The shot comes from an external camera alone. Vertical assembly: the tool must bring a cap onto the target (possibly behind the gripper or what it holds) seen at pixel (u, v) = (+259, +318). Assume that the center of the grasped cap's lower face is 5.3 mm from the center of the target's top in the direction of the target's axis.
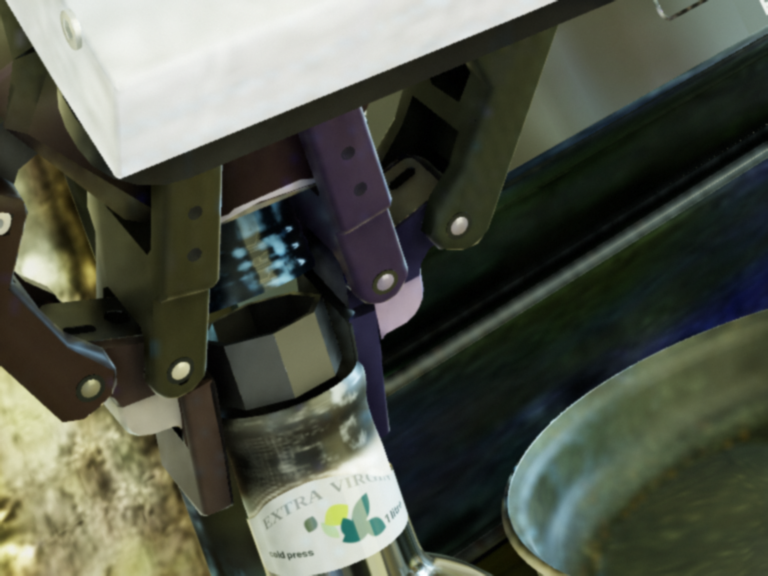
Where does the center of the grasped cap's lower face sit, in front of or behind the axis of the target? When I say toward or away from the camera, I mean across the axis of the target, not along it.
Behind
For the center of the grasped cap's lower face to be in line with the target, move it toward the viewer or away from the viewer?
Toward
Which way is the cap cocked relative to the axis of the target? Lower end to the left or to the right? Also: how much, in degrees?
Right, 3°
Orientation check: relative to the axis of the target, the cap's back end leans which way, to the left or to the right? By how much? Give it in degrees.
Left, 3°
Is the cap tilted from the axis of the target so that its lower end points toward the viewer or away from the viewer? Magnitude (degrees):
Toward, 10°
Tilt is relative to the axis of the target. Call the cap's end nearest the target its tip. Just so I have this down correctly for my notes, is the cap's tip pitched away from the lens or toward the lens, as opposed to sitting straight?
Toward
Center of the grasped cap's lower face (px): (241, 293)
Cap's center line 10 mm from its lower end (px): (223, 247)
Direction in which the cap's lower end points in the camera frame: [0.36, 0.93, 0.12]
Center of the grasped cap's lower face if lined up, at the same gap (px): (250, 294)
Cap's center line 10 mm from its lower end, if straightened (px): (226, 247)
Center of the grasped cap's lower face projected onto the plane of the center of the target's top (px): (250, 317)
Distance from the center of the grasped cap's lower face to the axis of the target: 3 mm
